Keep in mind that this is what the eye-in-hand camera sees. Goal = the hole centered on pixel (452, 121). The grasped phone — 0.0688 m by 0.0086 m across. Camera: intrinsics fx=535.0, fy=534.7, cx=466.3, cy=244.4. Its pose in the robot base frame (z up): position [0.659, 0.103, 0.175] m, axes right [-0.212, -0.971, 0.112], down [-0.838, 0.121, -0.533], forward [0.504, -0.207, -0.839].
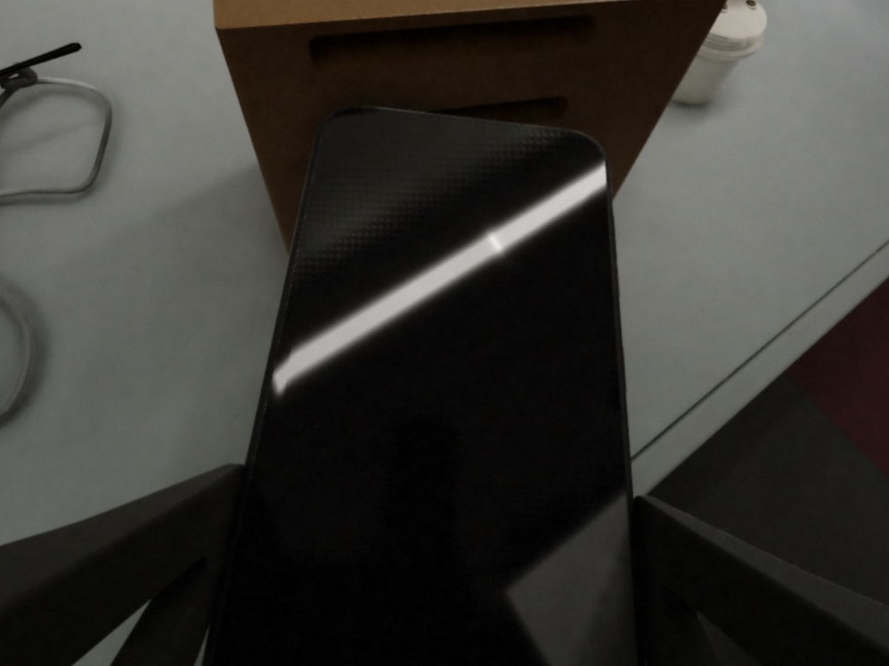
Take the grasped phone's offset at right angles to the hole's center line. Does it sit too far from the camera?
No.

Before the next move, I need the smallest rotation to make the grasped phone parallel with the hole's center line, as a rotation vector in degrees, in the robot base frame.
[0, 7, 18]

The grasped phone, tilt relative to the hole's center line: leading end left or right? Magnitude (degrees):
right, 20°

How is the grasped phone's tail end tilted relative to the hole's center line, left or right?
left

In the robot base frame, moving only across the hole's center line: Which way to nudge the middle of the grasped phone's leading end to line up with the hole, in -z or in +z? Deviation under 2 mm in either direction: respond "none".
-z

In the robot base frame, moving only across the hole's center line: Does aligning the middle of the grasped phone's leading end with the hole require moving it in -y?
yes

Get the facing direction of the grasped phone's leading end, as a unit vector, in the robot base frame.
[0.96, -0.26, 0.13]

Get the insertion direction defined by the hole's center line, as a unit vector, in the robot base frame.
[1.00, 0.06, 0.00]

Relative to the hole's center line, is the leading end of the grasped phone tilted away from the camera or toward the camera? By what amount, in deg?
toward, 1°

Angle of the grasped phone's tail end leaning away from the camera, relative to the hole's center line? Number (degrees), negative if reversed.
1

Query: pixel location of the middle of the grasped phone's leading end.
(468, 124)

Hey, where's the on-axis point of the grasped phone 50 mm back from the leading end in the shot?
(453, 326)

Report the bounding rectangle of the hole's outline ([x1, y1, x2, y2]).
[320, 94, 572, 149]

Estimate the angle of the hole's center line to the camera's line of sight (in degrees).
48°

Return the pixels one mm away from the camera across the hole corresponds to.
2.5

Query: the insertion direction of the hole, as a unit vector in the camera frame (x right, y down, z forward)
[-0.27, -0.83, 0.49]

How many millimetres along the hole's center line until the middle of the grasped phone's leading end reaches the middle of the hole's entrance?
13.7 mm

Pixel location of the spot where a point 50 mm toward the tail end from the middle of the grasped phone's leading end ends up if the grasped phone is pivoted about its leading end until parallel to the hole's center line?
(538, 309)

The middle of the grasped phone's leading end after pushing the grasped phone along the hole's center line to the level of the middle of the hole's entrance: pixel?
(453, 85)

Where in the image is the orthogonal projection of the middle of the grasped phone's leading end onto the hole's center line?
(466, 158)
